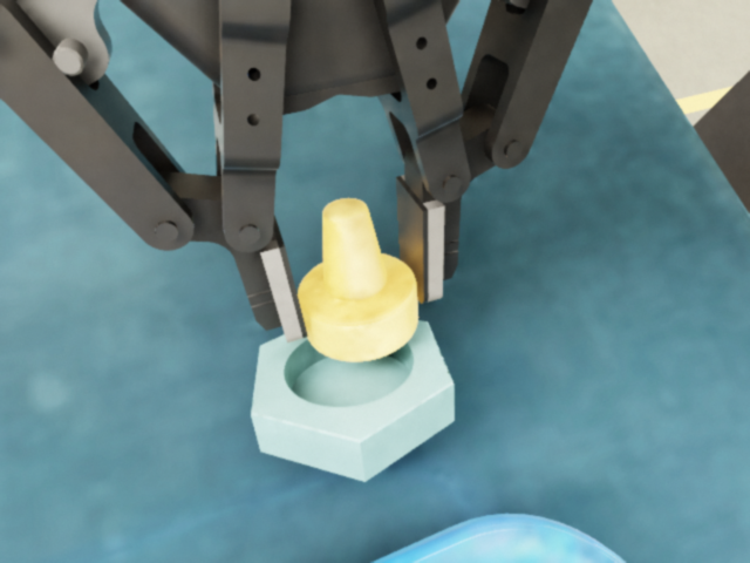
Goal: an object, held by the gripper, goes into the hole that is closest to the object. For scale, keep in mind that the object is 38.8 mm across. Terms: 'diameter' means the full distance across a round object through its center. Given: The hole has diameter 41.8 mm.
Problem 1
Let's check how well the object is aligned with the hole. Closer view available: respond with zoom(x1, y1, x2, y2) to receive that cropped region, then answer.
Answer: zoom(220, 110, 610, 500)
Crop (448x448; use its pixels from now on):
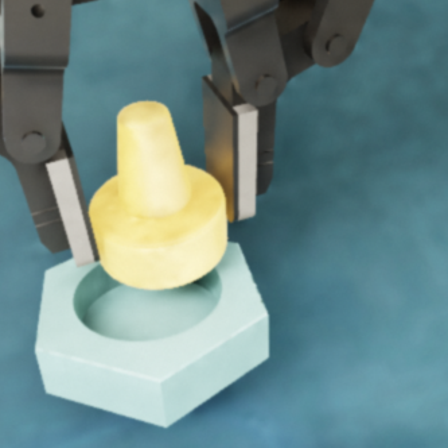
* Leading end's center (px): (162, 244)
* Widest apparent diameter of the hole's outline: 150 px
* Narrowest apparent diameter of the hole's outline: 91 px
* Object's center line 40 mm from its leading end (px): (145, 128)
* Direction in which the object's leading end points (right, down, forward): [0.10, 0.79, 0.60]
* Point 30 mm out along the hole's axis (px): (135, 195)
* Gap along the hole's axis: 5 mm
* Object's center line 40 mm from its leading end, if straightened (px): (148, 117)
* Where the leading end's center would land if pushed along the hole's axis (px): (164, 259)
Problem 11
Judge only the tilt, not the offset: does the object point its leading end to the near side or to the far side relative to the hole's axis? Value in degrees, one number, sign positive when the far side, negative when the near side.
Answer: +9
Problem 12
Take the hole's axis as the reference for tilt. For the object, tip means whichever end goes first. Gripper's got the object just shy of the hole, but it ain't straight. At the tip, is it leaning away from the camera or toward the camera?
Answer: Away
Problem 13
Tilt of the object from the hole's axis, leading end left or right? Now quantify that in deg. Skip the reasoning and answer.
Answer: Right, 2 degrees
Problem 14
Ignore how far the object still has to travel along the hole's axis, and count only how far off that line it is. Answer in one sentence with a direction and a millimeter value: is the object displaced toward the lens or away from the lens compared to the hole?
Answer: It is displaced 14 mm away from the lens.
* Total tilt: 9 degrees
